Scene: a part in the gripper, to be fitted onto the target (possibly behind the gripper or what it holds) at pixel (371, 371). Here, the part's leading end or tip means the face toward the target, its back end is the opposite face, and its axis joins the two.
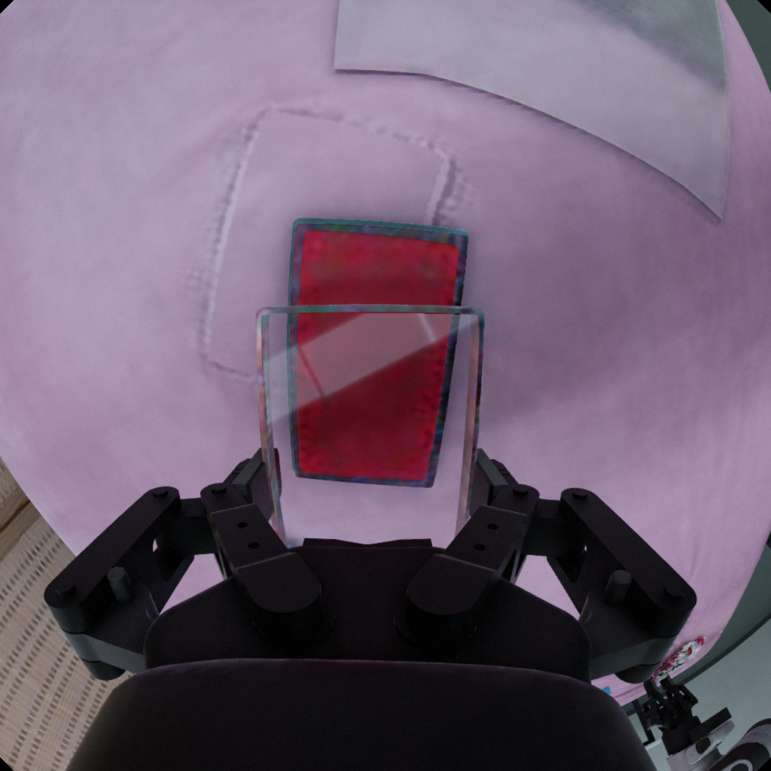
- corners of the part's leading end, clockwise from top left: (259, 306), (478, 306), (452, 589), (289, 589)
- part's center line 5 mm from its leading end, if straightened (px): (368, 483)
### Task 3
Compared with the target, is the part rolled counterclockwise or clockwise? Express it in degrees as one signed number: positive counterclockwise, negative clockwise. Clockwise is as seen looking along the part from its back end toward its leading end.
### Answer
3.7
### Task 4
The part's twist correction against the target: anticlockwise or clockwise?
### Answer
The twist correction is clockwise.
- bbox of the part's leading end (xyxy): [259, 306, 478, 589]
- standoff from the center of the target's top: 0.0333 m
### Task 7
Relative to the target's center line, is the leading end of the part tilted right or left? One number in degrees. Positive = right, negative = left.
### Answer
0.2
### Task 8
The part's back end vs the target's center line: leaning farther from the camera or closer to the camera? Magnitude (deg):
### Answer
closer, 8.0°
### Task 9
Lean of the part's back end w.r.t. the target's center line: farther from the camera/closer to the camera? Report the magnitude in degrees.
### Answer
closer, 8.0°
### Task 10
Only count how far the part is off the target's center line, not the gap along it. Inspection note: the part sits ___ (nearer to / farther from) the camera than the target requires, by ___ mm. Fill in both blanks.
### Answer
Farther from, 30.8 mm
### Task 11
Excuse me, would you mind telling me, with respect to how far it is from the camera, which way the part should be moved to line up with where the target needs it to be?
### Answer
Nearer the camera
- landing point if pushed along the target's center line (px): (369, 434)
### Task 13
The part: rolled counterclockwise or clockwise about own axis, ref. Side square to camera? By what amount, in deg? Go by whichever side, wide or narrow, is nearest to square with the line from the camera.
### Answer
counterclockwise, 1.4°
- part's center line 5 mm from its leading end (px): (368, 481)
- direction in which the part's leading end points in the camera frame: [-0.03, -0.23, 0.97]
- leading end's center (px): (368, 475)
